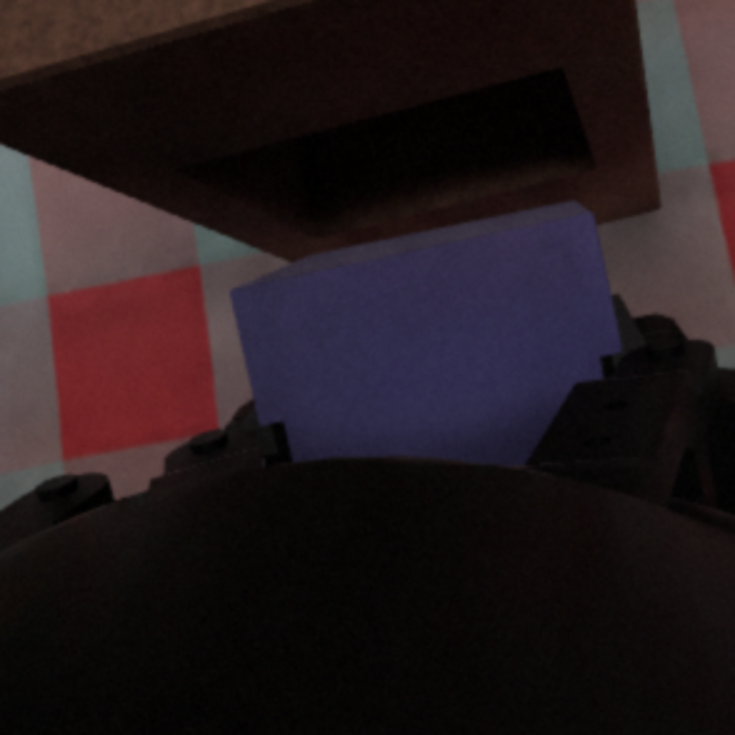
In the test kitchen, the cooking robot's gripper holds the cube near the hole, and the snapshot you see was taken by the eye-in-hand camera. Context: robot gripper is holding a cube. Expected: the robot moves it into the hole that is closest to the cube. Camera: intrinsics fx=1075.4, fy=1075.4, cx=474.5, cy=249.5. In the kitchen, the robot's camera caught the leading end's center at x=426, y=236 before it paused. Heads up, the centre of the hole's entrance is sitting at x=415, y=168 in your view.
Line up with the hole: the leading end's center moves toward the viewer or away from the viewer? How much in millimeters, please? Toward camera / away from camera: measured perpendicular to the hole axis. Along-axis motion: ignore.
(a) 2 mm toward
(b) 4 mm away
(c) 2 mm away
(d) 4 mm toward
d
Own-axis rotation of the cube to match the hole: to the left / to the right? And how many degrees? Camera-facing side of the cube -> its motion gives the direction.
5° left
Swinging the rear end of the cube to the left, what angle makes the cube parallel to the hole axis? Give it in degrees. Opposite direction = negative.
1
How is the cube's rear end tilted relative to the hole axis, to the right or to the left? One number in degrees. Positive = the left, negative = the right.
-1
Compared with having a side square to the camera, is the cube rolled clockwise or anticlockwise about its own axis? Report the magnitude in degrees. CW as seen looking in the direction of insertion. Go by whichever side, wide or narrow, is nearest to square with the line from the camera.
6° anticlockwise
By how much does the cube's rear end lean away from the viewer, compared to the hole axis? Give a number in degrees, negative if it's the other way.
15
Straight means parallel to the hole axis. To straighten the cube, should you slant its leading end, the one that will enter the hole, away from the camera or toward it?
away
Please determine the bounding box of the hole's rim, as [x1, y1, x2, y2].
[175, 66, 598, 239]
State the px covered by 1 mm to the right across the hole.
6.4
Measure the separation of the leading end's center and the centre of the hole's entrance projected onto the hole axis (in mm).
10
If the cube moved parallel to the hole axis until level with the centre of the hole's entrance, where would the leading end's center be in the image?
x=414, y=176
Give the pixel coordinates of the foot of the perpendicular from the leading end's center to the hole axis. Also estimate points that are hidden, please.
x=428, y=229
